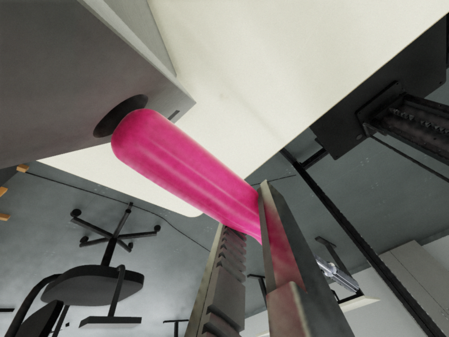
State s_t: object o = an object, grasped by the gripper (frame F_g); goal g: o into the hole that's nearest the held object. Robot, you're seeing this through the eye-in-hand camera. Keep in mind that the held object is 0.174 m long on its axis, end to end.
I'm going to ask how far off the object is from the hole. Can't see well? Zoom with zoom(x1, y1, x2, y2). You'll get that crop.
zoom(40, 67, 310, 337)
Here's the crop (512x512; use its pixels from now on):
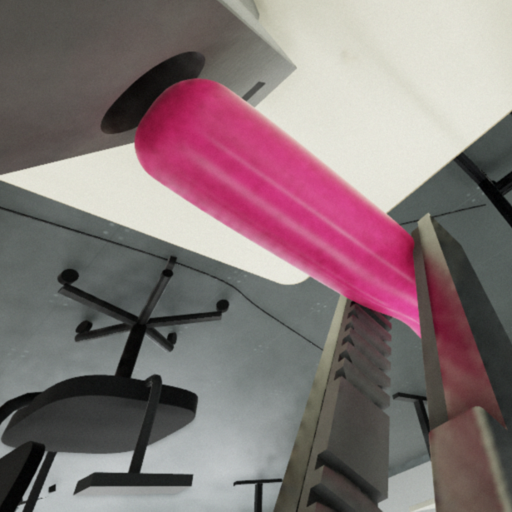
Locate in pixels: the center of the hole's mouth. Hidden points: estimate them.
(157, 93)
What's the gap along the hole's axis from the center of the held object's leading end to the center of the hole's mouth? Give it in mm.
1.9 mm
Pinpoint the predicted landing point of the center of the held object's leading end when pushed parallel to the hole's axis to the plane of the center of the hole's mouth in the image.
(144, 96)
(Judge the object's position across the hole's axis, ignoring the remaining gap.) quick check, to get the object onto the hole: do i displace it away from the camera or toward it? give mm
away from the camera, 3.1 mm
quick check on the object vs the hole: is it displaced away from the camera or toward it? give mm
toward the camera, 3.1 mm
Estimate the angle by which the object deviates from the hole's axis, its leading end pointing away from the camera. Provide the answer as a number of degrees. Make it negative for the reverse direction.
-4
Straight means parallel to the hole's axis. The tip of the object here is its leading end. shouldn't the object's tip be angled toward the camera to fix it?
no
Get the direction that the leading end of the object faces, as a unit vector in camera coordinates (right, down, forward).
[-0.73, -0.57, -0.37]
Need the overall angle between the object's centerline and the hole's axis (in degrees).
12
